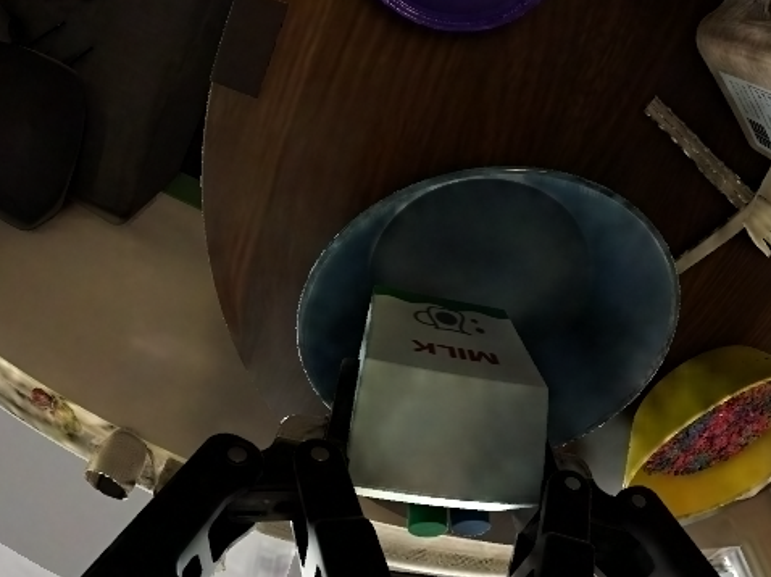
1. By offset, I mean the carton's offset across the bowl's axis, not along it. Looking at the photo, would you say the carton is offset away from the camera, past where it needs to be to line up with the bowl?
No
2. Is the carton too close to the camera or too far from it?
Too close
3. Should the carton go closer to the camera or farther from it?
Farther
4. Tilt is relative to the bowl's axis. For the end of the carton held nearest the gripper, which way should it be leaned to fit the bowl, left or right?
left
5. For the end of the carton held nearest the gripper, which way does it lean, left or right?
right
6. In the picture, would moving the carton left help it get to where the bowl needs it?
No
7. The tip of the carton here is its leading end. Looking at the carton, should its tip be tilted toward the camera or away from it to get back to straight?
toward
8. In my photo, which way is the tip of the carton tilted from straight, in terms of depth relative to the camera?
Away from the camera
